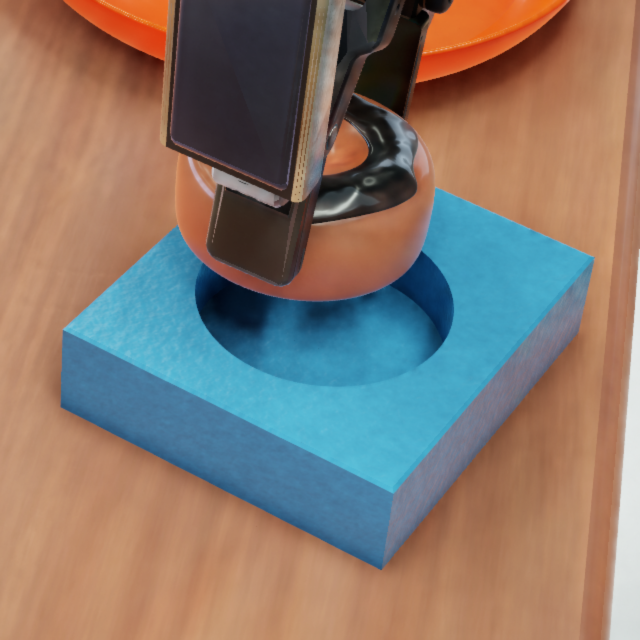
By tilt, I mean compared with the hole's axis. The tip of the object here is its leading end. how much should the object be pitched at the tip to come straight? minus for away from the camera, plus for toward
-3°
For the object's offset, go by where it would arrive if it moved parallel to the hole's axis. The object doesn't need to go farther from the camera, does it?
No, it doesn't.
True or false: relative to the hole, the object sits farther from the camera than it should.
True
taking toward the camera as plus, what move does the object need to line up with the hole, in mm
+10.9 mm
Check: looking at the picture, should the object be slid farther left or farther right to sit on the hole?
Farther right
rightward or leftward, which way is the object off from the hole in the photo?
leftward
